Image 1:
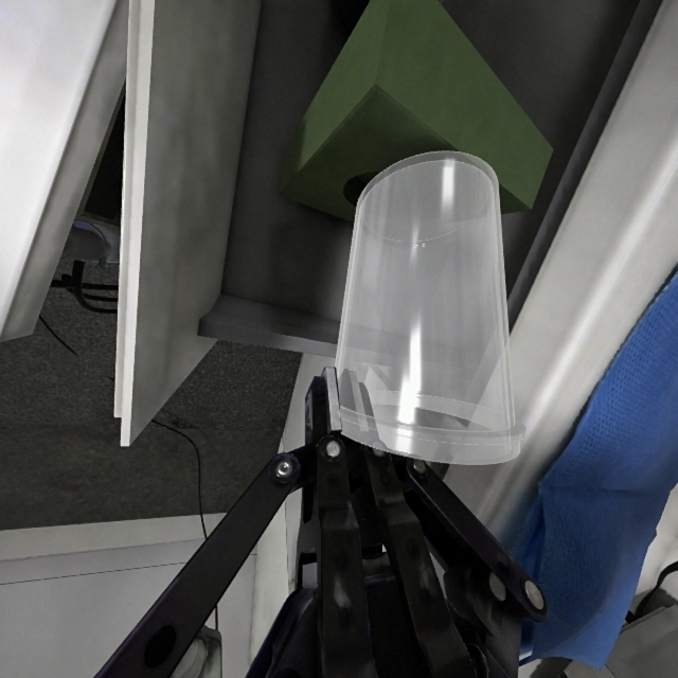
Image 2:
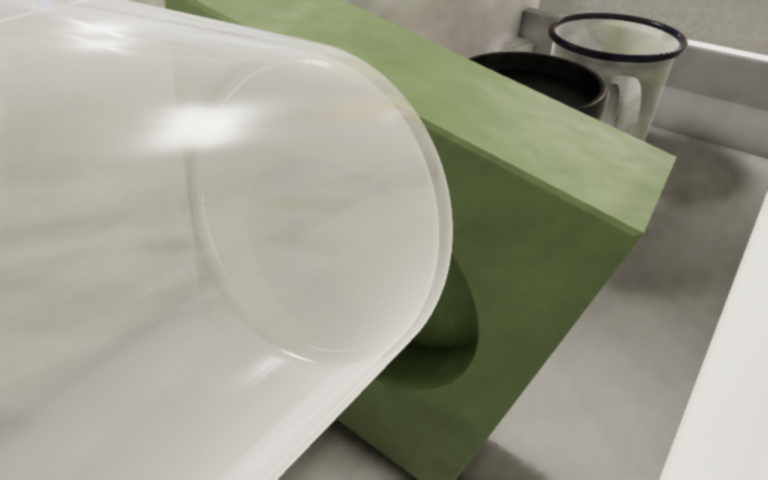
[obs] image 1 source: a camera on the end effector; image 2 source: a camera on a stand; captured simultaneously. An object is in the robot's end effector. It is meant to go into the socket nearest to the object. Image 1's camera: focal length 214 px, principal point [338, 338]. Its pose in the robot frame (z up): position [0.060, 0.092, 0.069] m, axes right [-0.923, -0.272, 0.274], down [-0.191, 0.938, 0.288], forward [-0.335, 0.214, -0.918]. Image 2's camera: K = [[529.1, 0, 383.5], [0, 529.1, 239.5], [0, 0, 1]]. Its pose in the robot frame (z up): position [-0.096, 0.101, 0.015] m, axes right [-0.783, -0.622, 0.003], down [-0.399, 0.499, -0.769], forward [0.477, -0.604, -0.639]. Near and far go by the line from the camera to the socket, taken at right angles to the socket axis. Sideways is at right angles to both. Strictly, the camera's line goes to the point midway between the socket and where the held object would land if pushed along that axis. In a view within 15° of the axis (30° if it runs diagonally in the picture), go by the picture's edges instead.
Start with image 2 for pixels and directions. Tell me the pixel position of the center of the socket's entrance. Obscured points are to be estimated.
[350, 285]
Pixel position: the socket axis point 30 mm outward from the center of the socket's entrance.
[285, 350]
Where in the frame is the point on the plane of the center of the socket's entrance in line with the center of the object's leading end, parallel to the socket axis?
[341, 185]
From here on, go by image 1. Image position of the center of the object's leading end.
[419, 210]
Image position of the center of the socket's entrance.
[397, 201]
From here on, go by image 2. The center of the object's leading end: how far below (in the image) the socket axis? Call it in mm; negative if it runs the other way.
-23
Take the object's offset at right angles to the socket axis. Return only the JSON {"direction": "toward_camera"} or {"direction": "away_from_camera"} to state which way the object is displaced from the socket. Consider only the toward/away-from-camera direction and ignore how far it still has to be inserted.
{"direction": "toward_camera"}
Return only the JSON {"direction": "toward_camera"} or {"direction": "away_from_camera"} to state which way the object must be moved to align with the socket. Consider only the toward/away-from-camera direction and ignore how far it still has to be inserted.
{"direction": "away_from_camera"}
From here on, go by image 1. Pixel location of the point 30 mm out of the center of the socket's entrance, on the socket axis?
[387, 243]
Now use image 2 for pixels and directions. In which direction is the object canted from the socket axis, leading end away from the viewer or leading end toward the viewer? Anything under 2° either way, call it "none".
away
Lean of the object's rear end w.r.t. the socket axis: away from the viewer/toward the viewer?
toward
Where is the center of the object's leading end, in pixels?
[304, 214]
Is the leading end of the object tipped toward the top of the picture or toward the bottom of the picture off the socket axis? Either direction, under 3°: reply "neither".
down
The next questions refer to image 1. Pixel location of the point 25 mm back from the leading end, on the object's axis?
[417, 248]
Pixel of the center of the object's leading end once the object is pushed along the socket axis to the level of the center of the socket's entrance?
[426, 183]
